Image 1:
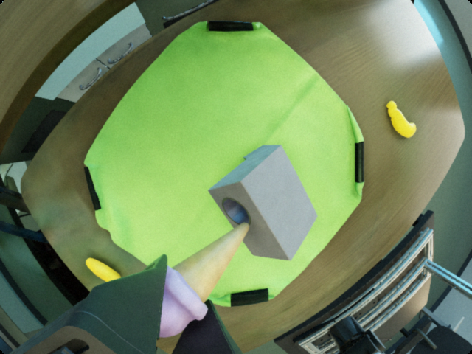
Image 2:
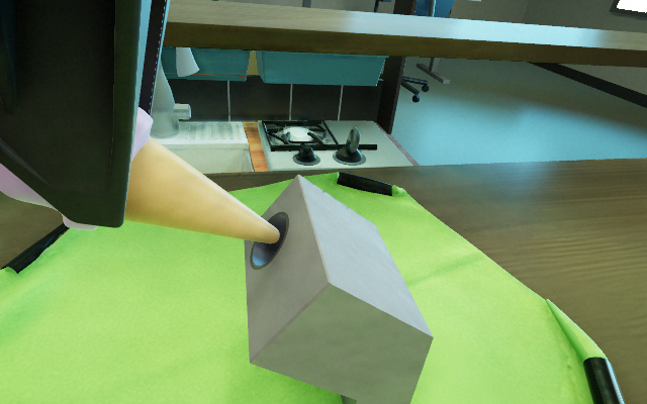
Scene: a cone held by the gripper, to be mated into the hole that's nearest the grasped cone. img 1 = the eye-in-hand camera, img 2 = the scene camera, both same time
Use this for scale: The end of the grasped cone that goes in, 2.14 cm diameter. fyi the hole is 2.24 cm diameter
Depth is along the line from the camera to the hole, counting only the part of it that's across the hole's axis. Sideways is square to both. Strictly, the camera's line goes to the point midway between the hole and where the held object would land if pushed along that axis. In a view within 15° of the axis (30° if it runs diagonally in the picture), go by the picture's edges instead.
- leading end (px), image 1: [247, 223]
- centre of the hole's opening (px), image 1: [236, 212]
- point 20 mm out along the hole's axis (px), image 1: [216, 231]
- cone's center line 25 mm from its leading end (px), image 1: [222, 250]
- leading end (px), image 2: [278, 238]
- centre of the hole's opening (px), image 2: [268, 240]
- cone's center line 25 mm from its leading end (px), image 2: [218, 212]
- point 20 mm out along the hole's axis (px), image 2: [226, 217]
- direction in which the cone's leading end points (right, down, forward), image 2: [0.79, 0.39, 0.48]
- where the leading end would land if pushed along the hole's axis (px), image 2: [282, 240]
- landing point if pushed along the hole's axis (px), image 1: [249, 221]

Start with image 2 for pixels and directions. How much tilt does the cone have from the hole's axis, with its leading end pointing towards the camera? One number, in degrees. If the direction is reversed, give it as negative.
1

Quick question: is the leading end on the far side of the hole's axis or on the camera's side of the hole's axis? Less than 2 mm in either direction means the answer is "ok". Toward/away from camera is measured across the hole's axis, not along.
camera's side

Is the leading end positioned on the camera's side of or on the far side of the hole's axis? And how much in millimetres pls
11 mm to the camera's side

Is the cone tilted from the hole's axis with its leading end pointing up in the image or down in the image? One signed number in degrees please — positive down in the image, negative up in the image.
-5

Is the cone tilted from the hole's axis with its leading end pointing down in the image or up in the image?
up

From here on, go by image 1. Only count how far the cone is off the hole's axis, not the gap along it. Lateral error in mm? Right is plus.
11 mm

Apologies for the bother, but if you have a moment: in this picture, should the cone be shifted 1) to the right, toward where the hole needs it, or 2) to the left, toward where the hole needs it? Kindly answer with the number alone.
2
